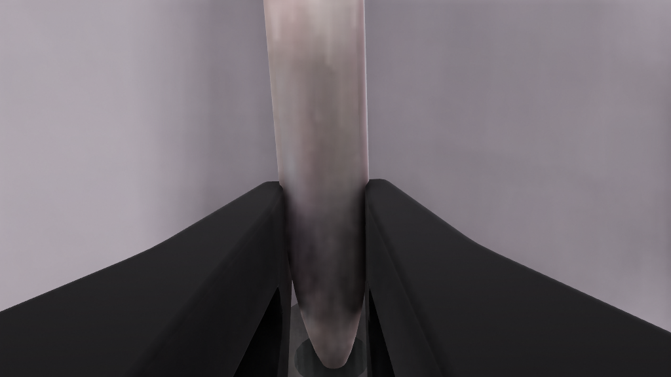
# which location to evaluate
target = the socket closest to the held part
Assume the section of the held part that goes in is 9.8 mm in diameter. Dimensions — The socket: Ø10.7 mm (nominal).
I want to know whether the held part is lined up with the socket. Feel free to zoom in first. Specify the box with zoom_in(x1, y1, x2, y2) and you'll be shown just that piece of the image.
zoom_in(190, 67, 500, 377)
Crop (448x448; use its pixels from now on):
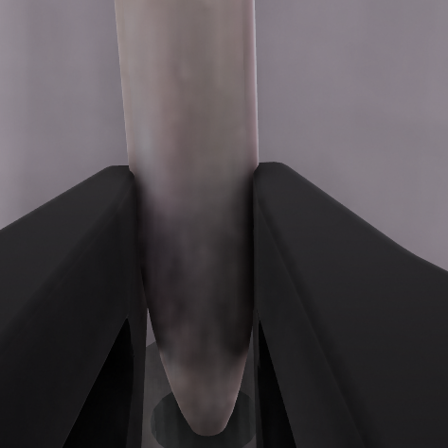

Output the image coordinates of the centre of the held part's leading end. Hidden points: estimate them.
(208,424)

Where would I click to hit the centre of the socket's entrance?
(205,419)

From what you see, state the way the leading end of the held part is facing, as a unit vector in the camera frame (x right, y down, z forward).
[0.04, 0.91, 0.41]

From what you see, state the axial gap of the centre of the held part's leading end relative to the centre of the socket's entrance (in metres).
0.001

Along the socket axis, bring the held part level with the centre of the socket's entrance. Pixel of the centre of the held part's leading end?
(208,431)

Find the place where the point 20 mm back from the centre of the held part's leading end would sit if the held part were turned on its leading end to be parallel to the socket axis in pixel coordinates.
(197,250)

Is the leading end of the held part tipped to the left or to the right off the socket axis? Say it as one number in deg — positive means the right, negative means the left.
0

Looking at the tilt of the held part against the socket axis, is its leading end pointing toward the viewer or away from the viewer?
Toward

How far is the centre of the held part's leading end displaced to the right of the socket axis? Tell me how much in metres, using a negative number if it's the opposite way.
0.000

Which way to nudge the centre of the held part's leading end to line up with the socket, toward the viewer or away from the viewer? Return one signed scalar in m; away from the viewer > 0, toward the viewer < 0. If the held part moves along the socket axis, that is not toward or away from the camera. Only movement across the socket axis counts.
0.002

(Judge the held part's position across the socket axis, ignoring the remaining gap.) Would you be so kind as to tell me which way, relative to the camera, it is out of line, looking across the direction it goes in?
Toward the camera

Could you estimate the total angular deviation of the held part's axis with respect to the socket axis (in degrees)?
4
